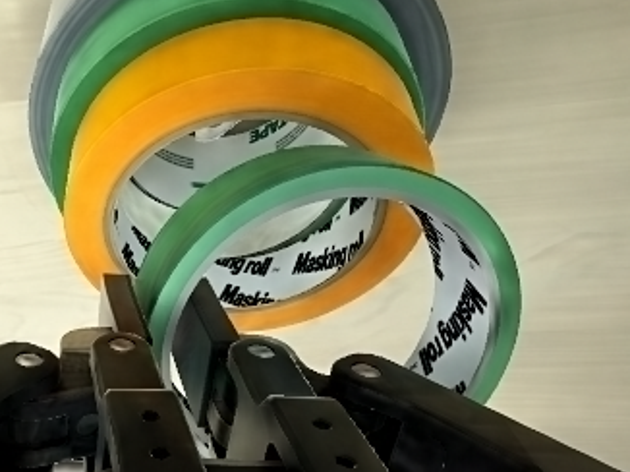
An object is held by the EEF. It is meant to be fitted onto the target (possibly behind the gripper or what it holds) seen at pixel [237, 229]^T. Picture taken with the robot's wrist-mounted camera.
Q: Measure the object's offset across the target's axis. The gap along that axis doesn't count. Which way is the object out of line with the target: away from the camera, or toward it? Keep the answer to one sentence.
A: It is out of line away from the camera.

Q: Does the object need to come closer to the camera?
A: Yes.

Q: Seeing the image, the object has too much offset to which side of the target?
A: The right

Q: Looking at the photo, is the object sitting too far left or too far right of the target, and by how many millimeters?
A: Too far right, 12.6 mm

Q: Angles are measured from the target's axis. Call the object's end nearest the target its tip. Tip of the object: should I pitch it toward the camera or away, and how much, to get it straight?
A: Toward, 26°

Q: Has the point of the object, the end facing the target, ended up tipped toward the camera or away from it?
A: Away from it

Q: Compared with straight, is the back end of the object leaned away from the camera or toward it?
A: Toward the camera

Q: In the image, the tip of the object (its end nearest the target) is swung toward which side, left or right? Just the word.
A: left
